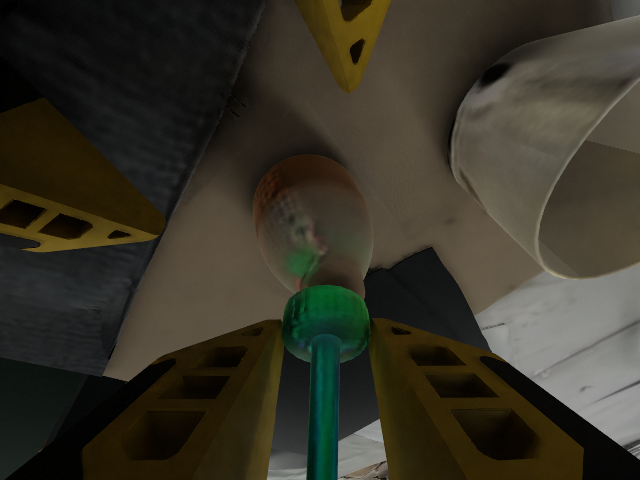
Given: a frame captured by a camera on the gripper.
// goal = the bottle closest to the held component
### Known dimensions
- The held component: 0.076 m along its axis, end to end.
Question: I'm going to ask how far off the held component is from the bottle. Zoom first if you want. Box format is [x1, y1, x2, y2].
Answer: [140, 160, 460, 480]
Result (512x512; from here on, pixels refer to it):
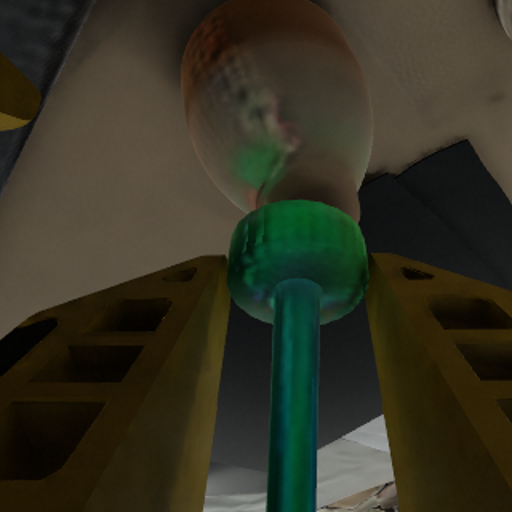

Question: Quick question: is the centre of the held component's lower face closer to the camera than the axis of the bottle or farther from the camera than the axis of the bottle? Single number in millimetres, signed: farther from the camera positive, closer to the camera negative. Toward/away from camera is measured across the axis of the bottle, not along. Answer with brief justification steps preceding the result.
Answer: Leading end at [297, 245], bottle at [315, 223]
Gap along the axis ≈ 6.1 mm
Pushed straight on, it lands at [292, 226]
Its miss has a component of 3.6 px closer to the camera
Scale that way ≈ 2.66 px/mm
Offset = 3.6 / 2.66 = 1.4 mm
Answer: -1.4

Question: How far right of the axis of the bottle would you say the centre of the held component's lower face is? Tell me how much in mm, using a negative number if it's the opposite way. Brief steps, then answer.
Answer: Leading end at [297, 245], bottle at [315, 223]
Gap along the axis ≈ 6.1 mm
Pushed straight on, it lands at [292, 226]
Its miss has a component of 22.5 px left
Scale that way ≈ 3.96 px/mm
Offset = 22.5 / 3.96 = 5.7 mm
Answer: -5.7

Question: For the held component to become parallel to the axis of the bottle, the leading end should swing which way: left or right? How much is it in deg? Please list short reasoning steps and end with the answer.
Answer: Leading end at [297, 245]
30 mm back along its center line: [298, 377]
If it were straight, that would be at [329, 373]
The difference has a component of 30.5 px left
At about 5.49 px/mm, that's 30.5 / 5.49 = 5.6 mm
Its rear end leans asin(5.6 / 30) = 11° that way, so its leading end points right
Answer: 11° left

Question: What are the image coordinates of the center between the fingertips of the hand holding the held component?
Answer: [297, 274]

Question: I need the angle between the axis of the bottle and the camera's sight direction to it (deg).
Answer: 49

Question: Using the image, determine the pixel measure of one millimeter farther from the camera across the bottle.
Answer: 2.6

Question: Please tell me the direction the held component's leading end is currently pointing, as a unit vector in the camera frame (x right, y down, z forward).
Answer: [0.01, -0.58, 0.82]

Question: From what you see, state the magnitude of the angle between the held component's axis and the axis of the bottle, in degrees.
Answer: 11
